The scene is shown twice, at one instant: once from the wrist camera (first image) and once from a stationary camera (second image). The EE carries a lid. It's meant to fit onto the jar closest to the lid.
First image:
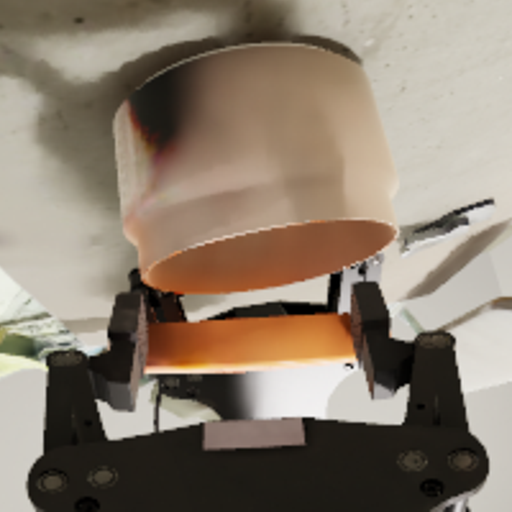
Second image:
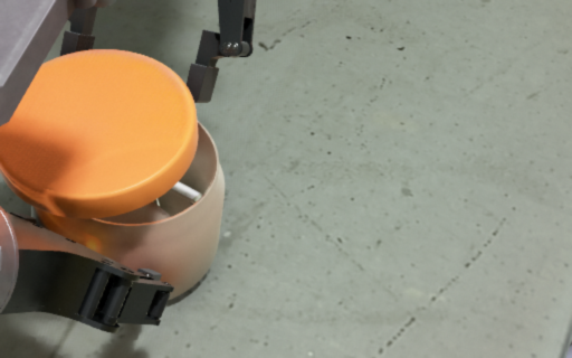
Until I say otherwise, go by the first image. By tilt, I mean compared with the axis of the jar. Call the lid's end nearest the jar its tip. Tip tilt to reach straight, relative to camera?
5° away from the camera.
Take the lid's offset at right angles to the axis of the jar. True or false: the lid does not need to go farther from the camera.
True
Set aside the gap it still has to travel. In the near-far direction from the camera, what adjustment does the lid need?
Move it nearer the camera.
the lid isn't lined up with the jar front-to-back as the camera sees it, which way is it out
back, away from the camera
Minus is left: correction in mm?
11 mm
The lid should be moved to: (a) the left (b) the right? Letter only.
b
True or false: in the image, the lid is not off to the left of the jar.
False
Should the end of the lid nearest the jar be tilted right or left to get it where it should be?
left
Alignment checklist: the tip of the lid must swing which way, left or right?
left
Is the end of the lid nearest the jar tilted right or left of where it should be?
right
